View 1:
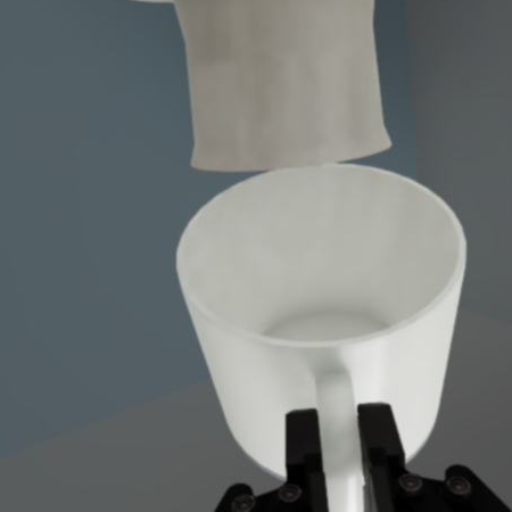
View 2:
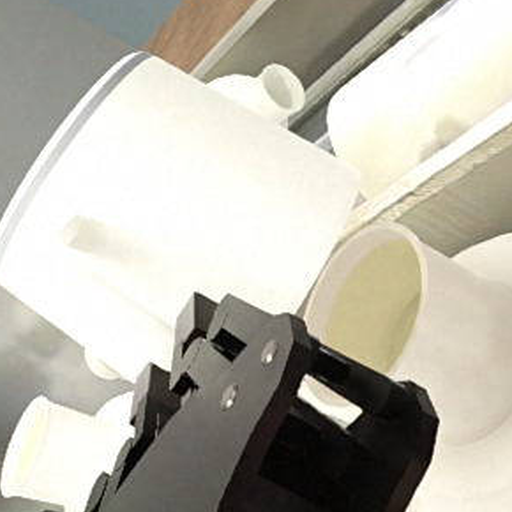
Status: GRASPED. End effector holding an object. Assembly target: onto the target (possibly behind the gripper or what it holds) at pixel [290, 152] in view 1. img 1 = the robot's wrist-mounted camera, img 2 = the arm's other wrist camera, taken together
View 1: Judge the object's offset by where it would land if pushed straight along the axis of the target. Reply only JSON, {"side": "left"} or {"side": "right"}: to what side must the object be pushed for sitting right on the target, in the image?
{"side": "left"}
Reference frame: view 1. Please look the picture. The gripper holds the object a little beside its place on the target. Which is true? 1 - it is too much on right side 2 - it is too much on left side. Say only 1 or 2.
1
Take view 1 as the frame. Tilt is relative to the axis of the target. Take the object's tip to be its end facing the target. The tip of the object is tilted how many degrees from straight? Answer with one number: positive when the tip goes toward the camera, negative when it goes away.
+23°
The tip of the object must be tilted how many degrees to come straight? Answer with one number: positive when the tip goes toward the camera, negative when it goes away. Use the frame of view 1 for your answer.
-23°
